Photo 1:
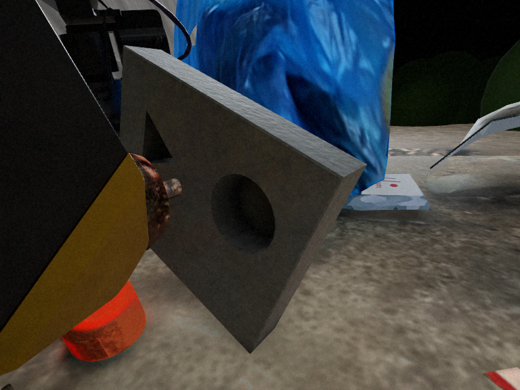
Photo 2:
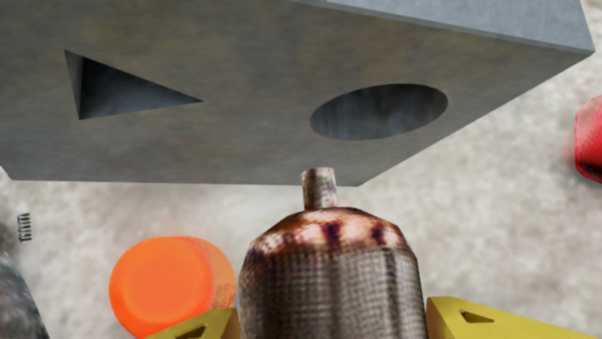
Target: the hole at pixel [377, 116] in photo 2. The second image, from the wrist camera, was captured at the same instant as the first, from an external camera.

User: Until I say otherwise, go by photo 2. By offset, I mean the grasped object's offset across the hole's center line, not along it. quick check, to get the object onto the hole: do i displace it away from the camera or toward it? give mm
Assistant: away from the camera, 15 mm

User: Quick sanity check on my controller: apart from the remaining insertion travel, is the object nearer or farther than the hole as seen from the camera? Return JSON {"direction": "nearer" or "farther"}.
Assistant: {"direction": "nearer"}

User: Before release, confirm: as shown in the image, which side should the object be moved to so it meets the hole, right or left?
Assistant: Right

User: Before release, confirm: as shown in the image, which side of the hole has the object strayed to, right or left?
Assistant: Left
